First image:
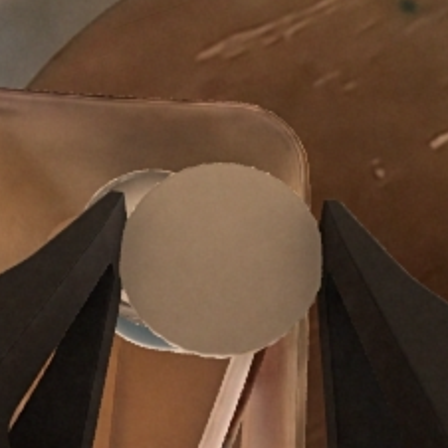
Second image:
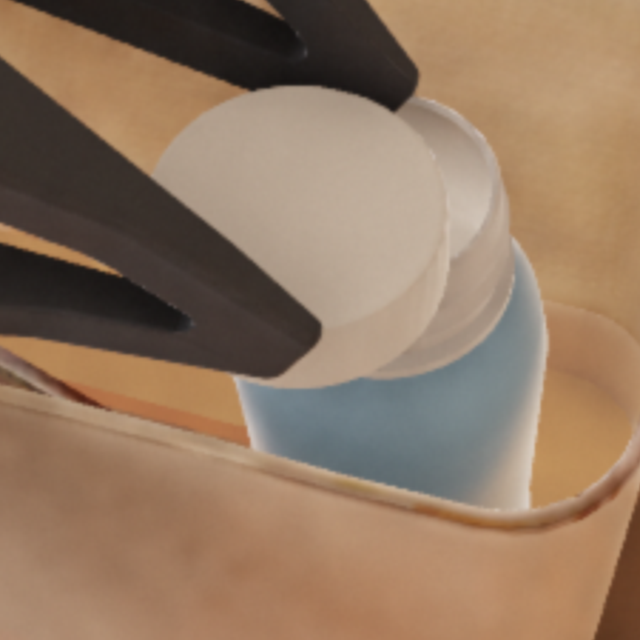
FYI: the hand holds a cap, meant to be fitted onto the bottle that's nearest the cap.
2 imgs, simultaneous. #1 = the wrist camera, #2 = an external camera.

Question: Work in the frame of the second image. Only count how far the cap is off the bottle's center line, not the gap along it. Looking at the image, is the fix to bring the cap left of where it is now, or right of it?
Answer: The fix is to bring it right.

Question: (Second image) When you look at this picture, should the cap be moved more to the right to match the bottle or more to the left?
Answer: right

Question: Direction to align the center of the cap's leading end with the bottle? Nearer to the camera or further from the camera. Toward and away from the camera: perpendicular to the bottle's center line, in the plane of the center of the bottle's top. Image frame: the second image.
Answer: Further

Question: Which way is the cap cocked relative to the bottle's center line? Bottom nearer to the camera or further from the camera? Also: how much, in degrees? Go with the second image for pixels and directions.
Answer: 1° further
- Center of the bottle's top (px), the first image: (149, 238)
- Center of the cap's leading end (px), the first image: (221, 268)
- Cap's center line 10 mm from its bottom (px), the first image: (221, 258)
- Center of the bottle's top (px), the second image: (379, 185)
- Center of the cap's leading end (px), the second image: (301, 262)
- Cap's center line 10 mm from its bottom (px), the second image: (297, 220)
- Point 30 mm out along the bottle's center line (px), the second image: (371, 46)
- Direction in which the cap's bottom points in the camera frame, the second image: [-0.02, 0.50, 0.87]
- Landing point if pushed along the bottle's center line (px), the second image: (301, 266)
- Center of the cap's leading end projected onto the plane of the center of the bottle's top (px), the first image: (221, 268)
